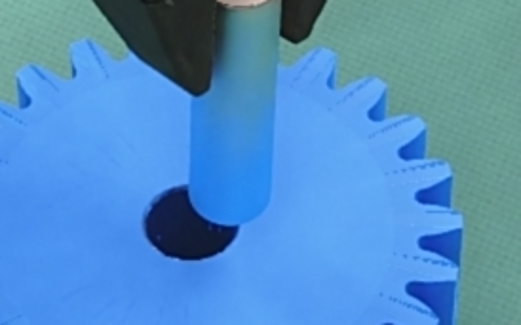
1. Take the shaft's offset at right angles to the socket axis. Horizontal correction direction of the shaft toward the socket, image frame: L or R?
L
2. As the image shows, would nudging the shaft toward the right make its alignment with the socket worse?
Yes
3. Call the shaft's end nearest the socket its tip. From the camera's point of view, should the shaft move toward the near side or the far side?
Toward the far side.
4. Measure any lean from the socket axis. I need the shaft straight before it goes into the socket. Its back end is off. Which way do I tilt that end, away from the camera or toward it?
Away from the camera.
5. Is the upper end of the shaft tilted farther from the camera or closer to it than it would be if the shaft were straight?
closer
